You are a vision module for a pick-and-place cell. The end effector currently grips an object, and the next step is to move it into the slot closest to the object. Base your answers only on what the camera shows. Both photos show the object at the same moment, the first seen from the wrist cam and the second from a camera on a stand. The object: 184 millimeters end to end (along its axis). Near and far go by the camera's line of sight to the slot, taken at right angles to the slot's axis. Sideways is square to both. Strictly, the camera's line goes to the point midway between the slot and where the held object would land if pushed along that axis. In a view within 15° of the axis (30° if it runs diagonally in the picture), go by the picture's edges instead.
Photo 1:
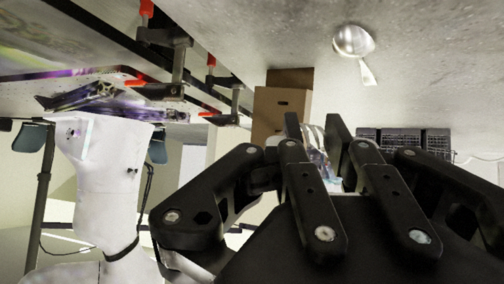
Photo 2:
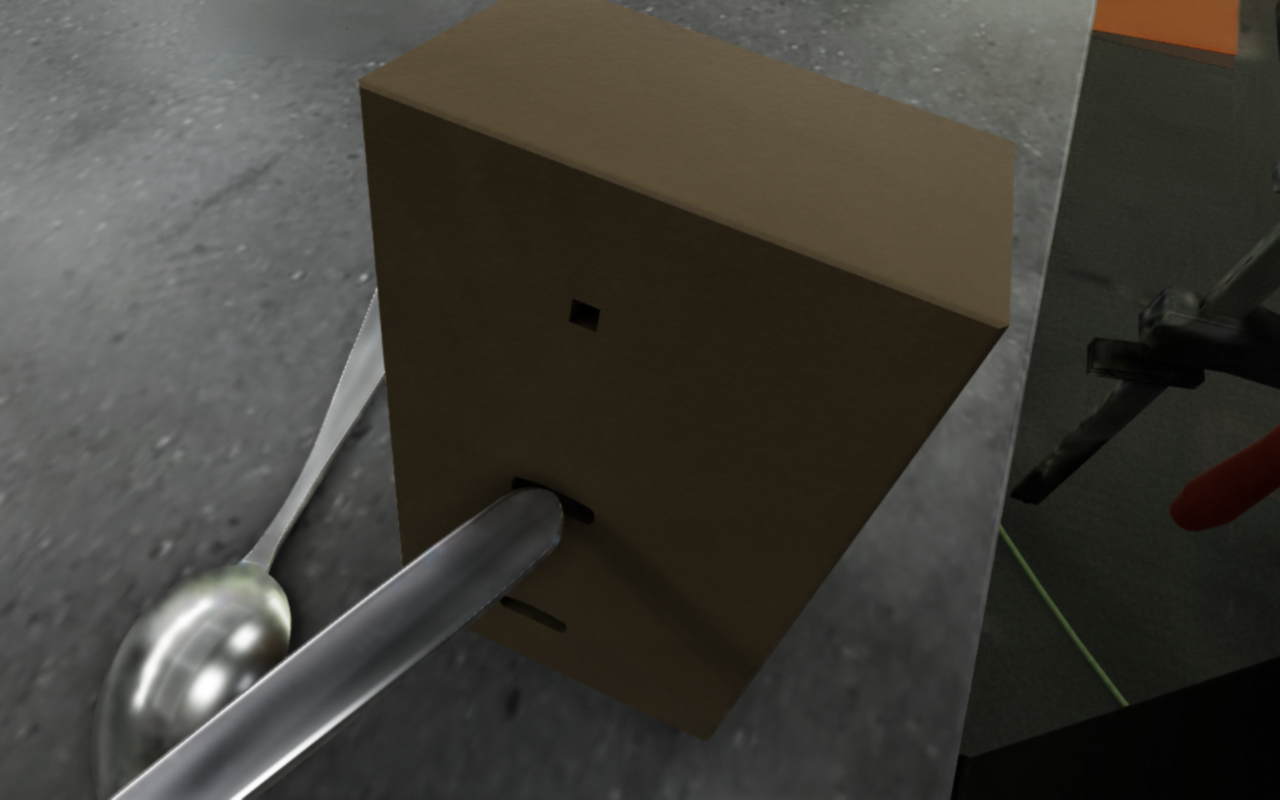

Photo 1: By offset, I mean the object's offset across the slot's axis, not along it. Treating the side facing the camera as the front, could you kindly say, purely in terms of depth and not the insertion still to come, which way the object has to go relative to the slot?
Toward the front

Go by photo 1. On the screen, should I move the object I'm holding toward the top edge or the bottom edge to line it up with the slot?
top

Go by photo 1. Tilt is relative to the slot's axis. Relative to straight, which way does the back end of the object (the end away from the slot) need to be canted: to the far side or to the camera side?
Far side

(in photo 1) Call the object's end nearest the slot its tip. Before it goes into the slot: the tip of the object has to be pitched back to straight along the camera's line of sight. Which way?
Toward the lens
